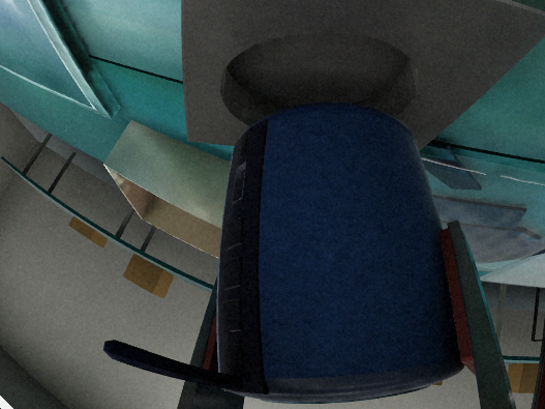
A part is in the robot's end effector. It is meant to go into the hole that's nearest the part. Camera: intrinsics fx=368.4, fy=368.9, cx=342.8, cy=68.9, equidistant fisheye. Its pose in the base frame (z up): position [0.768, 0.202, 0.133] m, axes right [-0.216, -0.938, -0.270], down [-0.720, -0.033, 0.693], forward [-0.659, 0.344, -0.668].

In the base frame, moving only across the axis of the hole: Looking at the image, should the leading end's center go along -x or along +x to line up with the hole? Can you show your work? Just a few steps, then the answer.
Move right ≈ -0.5 mm, along [-0.22, -0.91, -0.35]
Move to the far side ≈ -18.6 mm, along [-0.95, 0.28, -0.13]
x: -0.5 × -0.22 + -18.6 × -0.95 = 17.8 mm
Final answer: +x
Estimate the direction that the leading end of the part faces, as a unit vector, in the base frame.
[0.02, 0.36, -0.93]
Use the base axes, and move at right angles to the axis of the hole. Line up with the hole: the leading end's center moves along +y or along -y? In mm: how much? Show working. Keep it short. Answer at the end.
Move right ≈ -0.5 mm, along [-0.22, -0.91, -0.35]
Move to the far side ≈ -18.6 mm, along [-0.95, 0.28, -0.13]
y: -0.5 × -0.91 + -18.6 × 0.28 = -4.8 mm
Final answer: 4.8 mm -y
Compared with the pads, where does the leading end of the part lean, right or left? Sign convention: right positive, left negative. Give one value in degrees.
0
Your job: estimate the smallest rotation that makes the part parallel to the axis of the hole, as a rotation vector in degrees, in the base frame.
[-3, -11, -4]
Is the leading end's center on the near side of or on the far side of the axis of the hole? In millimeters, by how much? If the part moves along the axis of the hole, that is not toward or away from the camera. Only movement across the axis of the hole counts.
18.6 mm to the far side
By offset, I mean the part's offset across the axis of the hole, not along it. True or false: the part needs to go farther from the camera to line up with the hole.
False
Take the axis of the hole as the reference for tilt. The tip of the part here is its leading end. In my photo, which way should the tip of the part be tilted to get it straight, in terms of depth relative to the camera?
Toward the camera
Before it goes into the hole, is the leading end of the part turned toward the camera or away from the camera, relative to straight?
away
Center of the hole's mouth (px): [319, 96]
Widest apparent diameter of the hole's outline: 198 px
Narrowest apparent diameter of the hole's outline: 108 px
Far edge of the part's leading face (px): [327, 203]
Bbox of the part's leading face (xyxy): [232, 100, 415, 203]
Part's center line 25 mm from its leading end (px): [329, 218]
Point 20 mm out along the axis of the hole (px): [322, 144]
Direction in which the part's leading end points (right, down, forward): [-0.09, -0.67, 0.74]
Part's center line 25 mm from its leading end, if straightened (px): [329, 222]
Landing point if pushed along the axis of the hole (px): [322, 119]
